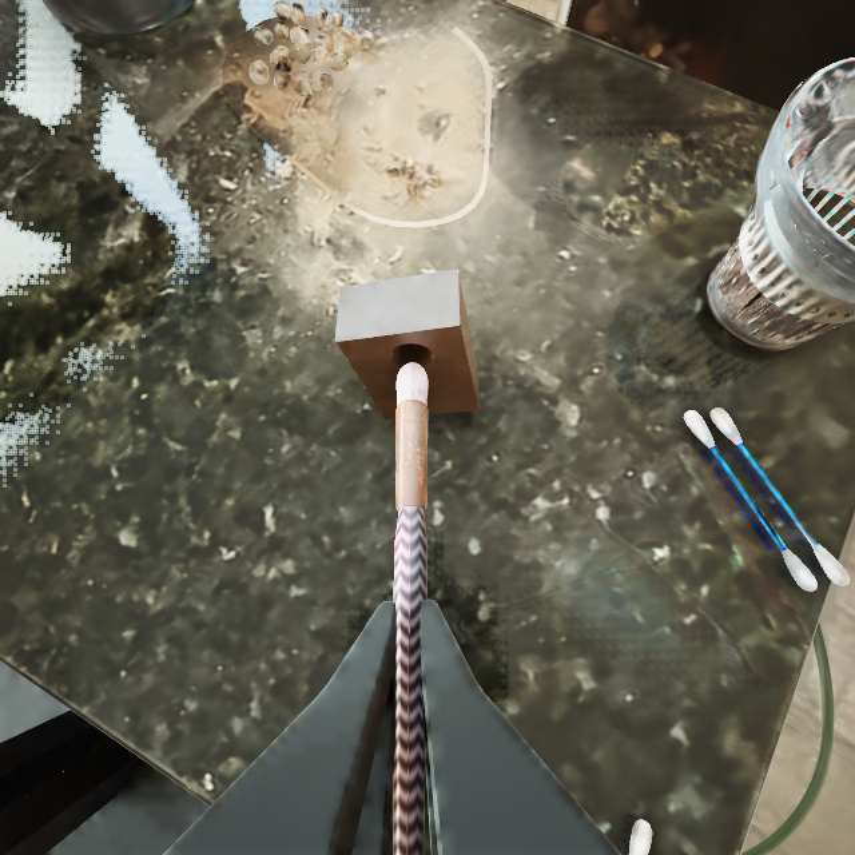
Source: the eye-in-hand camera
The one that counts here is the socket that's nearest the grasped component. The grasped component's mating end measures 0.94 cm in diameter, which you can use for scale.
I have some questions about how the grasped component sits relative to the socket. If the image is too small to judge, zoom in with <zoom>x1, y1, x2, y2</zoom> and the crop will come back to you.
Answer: <zoom>320, 320, 470, 470</zoom>
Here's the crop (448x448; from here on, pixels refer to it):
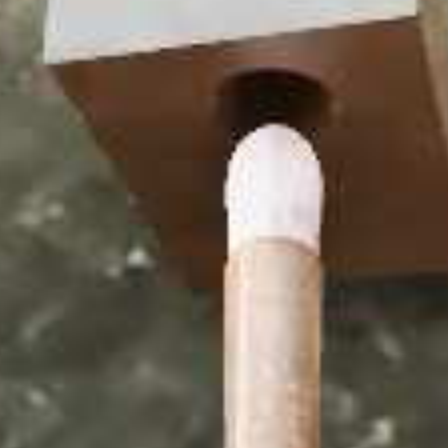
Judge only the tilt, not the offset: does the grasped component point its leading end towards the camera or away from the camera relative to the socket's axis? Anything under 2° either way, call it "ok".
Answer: Away
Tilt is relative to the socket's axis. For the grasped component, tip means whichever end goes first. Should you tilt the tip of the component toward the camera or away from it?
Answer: toward
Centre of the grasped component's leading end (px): x=275, y=132
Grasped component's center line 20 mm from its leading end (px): x=273, y=300
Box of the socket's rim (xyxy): [207, 69, 337, 144]
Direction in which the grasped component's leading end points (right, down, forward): [-0.01, -0.86, 0.51]
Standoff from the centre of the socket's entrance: 3 mm
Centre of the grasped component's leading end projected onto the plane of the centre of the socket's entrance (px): x=275, y=109
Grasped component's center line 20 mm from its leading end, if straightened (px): x=272, y=308
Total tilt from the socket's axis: 4.3°
